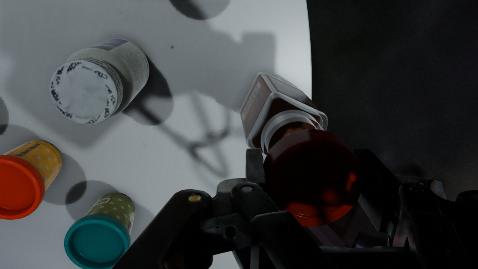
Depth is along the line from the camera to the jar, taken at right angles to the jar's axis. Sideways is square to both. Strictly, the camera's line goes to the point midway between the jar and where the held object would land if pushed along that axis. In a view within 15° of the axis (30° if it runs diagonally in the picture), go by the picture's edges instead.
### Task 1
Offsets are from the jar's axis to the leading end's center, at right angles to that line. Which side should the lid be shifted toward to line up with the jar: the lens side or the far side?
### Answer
the far side
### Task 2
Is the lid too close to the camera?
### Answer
Yes.
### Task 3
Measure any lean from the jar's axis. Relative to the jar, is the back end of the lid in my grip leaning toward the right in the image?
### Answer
No
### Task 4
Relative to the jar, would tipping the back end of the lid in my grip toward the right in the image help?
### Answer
Yes
